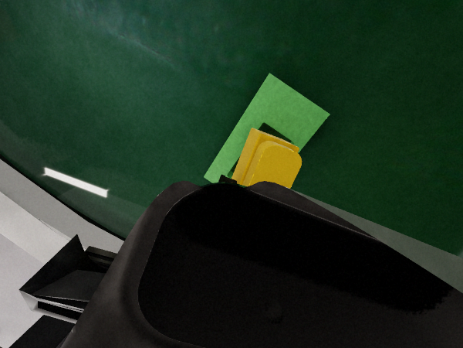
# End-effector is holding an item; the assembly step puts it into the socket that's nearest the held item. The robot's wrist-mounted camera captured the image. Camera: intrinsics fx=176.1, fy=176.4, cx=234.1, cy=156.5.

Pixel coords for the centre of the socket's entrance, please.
(258,160)

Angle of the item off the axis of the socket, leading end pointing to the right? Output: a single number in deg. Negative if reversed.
-13

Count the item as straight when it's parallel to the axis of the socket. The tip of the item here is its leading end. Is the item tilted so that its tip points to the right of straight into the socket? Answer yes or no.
no

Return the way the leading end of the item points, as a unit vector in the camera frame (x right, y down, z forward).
[-0.06, -0.26, 0.96]

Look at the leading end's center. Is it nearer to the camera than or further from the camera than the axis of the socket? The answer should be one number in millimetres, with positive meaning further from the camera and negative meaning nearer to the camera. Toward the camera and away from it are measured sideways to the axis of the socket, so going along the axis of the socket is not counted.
+1.2

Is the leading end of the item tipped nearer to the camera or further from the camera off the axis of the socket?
further

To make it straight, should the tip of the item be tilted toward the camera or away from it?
The tip should be tilted 3° toward the camera.

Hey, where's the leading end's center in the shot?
(254,164)

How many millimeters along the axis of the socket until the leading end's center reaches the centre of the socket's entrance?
Can't tell exactly from this far: roughly 4 to 23 mm. A closer look would settle it.

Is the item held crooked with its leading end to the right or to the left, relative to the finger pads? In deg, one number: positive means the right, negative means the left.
-1

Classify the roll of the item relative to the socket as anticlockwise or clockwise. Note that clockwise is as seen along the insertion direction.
anticlockwise

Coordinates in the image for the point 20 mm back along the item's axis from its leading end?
(258,172)

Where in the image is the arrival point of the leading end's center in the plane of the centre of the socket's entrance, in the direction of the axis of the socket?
(255,160)

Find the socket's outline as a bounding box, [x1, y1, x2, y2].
[226, 121, 294, 194]
